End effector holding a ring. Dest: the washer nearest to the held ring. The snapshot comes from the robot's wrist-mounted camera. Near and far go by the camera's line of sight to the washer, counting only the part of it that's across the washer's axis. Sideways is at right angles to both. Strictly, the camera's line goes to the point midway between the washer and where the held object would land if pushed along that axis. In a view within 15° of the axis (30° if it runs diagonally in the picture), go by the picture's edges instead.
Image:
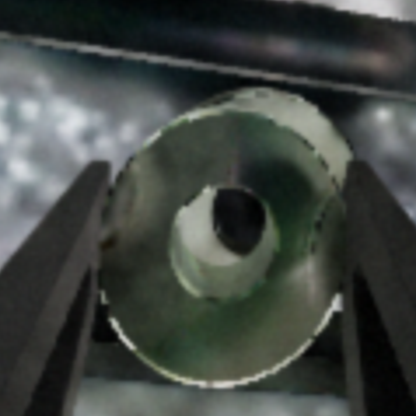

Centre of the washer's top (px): (257, 210)
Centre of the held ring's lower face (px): (222, 217)
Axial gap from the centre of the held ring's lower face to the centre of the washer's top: 9 mm
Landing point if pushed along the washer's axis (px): (218, 202)

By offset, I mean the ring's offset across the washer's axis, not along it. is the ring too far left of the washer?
yes

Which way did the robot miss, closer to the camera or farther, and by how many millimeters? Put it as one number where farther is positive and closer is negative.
-5 mm

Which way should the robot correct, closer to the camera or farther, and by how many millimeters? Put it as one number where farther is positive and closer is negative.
+5 mm

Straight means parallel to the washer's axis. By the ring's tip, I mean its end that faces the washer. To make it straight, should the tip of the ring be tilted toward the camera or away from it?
The tip should be tilted 10° toward the camera.

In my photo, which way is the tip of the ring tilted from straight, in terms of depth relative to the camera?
Away from the camera
